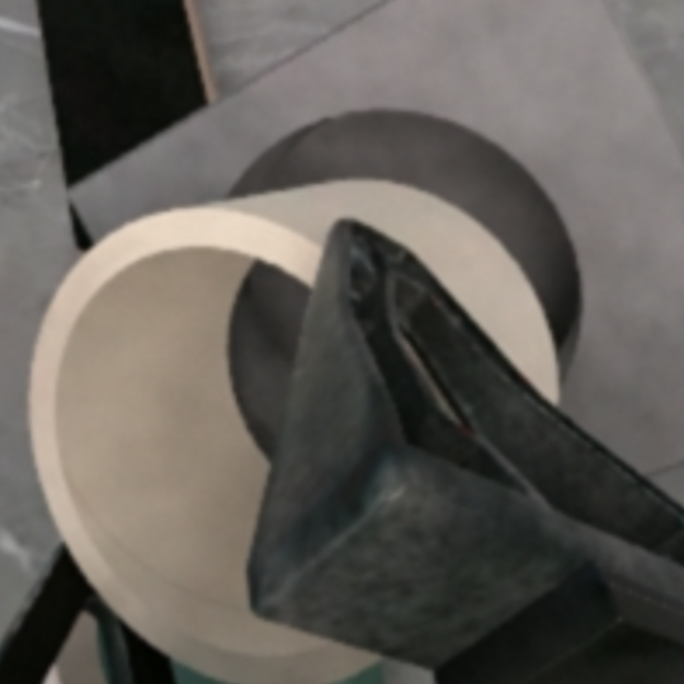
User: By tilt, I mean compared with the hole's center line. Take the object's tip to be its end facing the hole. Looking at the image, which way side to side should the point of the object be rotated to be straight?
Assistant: Left
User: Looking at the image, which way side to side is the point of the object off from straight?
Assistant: Right
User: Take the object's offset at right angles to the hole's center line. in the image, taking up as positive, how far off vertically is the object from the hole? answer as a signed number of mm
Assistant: -11.8 mm
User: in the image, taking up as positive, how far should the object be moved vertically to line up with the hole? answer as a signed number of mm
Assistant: +11.8 mm
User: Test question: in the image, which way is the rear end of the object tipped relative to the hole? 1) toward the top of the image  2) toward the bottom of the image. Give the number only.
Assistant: 1
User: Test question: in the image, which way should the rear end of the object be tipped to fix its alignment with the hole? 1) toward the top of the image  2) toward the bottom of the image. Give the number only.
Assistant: 2
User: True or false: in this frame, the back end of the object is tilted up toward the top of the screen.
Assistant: True
